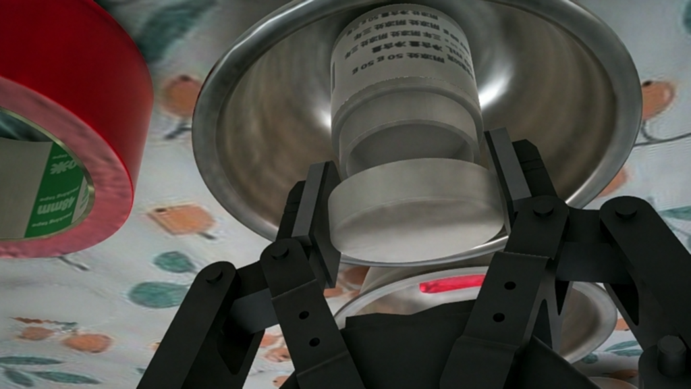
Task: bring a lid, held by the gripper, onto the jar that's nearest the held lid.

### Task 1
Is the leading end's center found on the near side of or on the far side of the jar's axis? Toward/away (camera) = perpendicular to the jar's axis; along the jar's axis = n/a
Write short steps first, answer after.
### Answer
Leading end at (412, 197), jar at (409, 166)
Gap along the axis ≈ 9.2 mm
Pushed straight on, it lands at (409, 172)
Its miss has a component of 6.1 px to the far side
Scale that way ≈ 2.0 px/mm
Offset = 6.1 / 2.0 = 3.0 mm
=> Far side

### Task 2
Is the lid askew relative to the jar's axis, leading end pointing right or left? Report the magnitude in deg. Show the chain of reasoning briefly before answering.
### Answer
Leading end at (412, 197)
10 mm back along its center line: (416, 227)
If it were straight, that would be at (414, 224)
The difference has a component of 1.0 px right
At about 3.42 px/mm, that's 1.0 / 3.42 = 0.3 mm
Its tail end leans asin(0.3 / 10) = 2° that way, so its leading end points left
=> 2 deg left

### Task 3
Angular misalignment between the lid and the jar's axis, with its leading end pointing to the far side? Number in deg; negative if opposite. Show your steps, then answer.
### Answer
Leading end at (412, 197)
10 mm back along its center line: (416, 227)
If it were straight, that would be at (414, 224)
The difference has a component of 3.9 px to the far side
At about 1.86 px/mm, that's 3.9 / 1.86 = 2.1 mm
Its tail end leans asin(2.1 / 10) = 12° that way, so its leading end points to the near side
=> -12

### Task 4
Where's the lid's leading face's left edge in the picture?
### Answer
(328, 206)

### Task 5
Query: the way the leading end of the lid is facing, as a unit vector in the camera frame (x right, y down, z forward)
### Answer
[-0.07, -0.91, 0.41]
